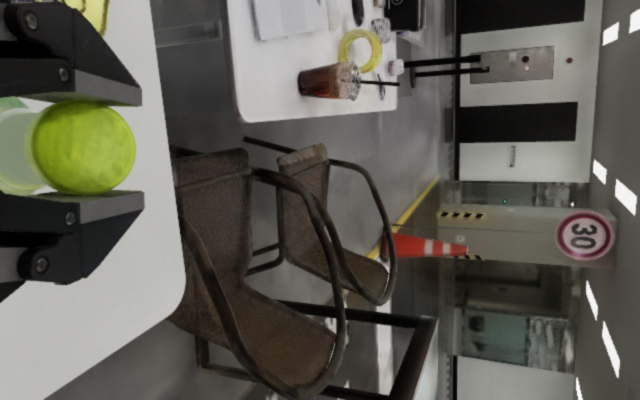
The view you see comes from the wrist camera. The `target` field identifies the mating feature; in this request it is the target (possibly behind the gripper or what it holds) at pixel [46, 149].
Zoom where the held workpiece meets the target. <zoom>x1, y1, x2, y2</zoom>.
<zoom>0, 60, 190, 250</zoom>
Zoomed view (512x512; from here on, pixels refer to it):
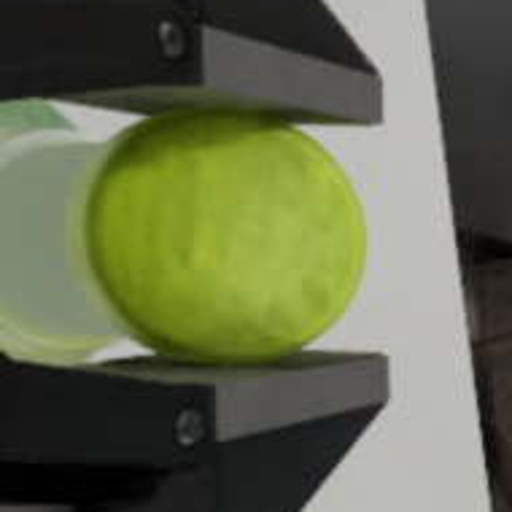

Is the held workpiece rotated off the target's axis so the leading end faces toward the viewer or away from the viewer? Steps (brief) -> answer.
If it were straight, the held workpiece would be seen about 39° from end-on
It's seen about 14° from end-on
Its back end leans 39 - 14 = 25° toward the viewer, so its leading end points away from the viewer
So: Away

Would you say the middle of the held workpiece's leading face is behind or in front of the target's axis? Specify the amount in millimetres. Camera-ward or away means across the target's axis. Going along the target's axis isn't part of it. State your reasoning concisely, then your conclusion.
Leading end at (213, 238), target at (125, 240)
Gap along the axis ≈ 22.0 mm
Pushed straight on, it lands at (92, 240)
Its miss has a component of 33.8 px toward the viewer
Scale that way ≈ 7.29 px/mm
Offset = 33.8 / 7.29 = 4.6 mm
So: In front, 4.6 mm

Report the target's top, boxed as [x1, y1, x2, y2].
[25, 140, 210, 337]

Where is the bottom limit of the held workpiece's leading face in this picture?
(224, 362)

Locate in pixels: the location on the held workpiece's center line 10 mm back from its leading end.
(236, 236)

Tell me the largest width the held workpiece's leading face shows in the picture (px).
281 px

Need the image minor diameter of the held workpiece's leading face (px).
250 px

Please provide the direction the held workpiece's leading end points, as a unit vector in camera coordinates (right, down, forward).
[-0.67, -0.07, 0.74]

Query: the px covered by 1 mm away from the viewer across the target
7.1

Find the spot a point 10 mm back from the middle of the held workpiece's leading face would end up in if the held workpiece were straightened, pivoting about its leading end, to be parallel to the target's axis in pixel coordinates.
(273, 236)

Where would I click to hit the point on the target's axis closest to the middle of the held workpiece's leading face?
(245, 237)
